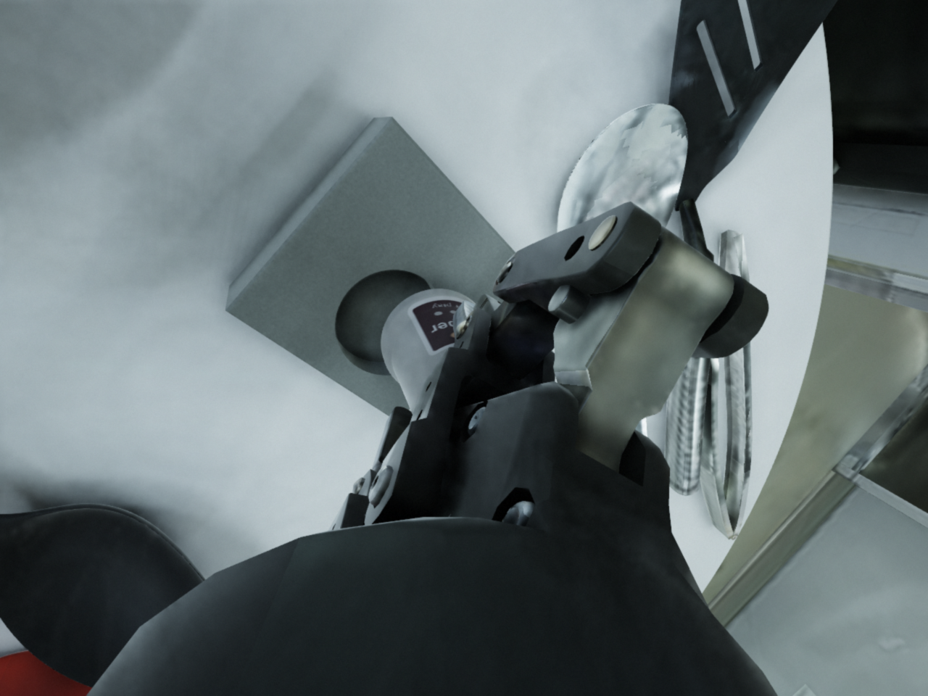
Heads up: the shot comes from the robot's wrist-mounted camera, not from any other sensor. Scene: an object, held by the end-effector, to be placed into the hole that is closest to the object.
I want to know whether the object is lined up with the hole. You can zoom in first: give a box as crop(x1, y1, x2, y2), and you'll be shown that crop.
crop(260, 190, 550, 480)
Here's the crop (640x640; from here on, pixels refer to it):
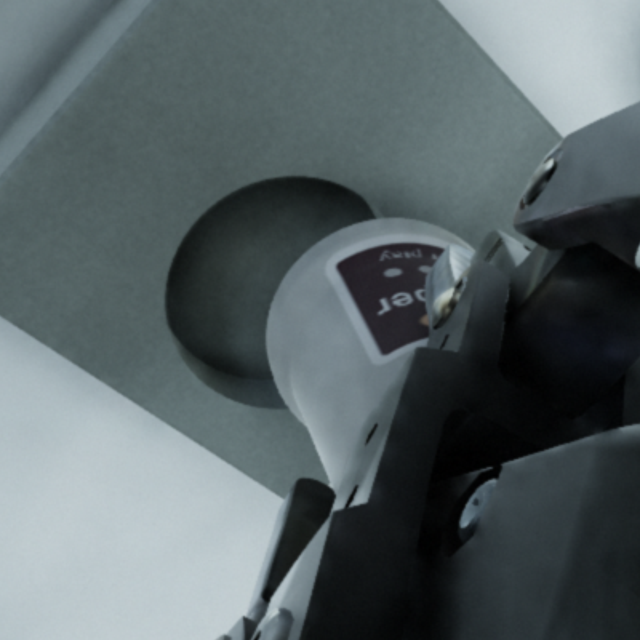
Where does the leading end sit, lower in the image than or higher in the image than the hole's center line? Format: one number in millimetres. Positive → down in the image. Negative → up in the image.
5.3
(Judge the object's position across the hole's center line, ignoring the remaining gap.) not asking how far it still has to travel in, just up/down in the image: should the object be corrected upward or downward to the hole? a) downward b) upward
b
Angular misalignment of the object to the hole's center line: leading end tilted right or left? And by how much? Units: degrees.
Right, 6°
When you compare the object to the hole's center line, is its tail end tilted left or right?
Left
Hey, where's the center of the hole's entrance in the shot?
x=291, y=297
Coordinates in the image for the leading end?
x=385, y=329
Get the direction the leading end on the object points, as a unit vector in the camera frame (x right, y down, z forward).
[-0.26, -0.44, 0.86]
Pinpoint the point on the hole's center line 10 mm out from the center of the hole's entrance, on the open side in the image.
x=304, y=316
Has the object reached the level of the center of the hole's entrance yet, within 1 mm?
No
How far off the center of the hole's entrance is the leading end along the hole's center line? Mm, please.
9.6 mm
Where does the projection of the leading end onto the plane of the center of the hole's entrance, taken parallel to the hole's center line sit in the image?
x=370, y=311
